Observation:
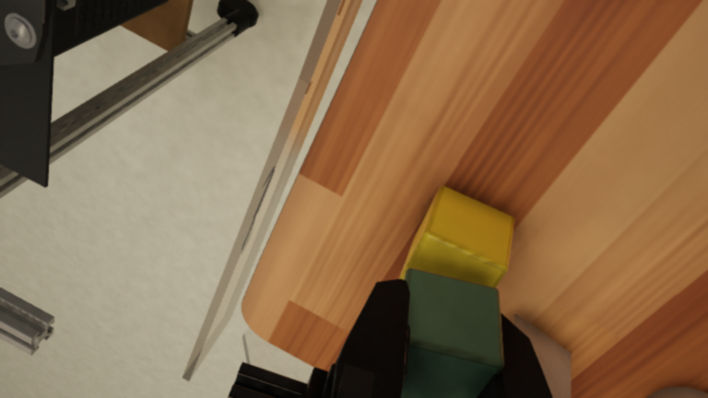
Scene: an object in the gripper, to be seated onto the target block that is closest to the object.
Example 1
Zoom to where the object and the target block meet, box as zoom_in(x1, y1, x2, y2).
zoom_in(340, 118, 620, 398)
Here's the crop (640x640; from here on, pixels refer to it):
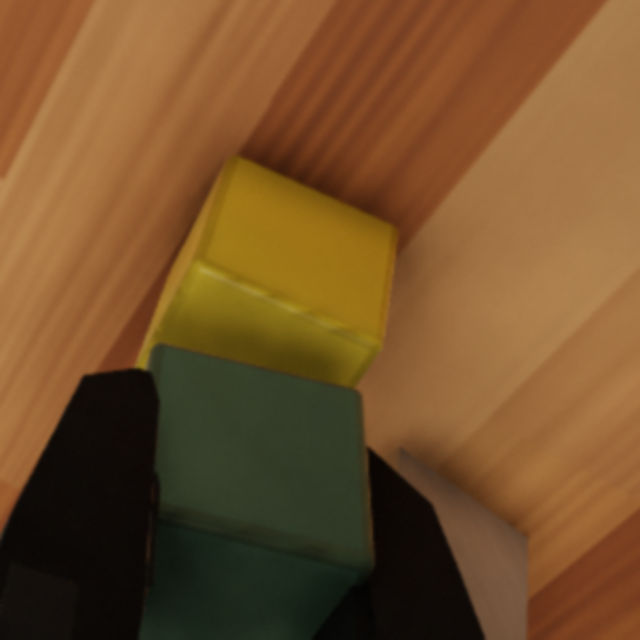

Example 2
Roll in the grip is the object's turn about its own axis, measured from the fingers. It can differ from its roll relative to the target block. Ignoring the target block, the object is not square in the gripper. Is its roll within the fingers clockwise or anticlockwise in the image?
Anticlockwise

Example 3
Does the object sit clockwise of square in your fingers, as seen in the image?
No

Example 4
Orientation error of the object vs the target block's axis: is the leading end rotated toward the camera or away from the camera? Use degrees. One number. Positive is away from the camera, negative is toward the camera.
1

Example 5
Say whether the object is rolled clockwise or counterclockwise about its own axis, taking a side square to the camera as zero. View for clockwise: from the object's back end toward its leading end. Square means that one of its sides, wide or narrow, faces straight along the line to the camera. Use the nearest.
clockwise

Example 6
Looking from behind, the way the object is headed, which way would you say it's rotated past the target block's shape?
Counterclockwise.

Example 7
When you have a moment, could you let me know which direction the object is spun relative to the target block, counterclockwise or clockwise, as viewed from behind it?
Counterclockwise

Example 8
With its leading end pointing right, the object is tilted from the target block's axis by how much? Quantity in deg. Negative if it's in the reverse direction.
-8

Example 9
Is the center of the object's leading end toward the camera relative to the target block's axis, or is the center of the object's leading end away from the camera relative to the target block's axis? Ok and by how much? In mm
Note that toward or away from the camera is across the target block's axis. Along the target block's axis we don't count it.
toward, 0.3 mm

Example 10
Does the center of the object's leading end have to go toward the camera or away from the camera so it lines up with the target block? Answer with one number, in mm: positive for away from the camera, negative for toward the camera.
0.3

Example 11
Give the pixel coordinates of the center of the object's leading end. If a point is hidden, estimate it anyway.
[232, 434]

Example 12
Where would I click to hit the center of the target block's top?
[248, 370]

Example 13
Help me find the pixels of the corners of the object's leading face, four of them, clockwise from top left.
[153, 335], [366, 385], [305, 526], [111, 479]

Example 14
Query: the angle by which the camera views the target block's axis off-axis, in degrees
42°

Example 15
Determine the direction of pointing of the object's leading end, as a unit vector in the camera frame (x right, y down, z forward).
[0.17, -0.56, 0.81]

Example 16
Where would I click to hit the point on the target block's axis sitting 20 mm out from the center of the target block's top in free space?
[221, 469]

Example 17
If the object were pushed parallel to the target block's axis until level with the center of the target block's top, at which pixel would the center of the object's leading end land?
[249, 369]

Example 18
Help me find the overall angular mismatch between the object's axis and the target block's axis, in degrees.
8°
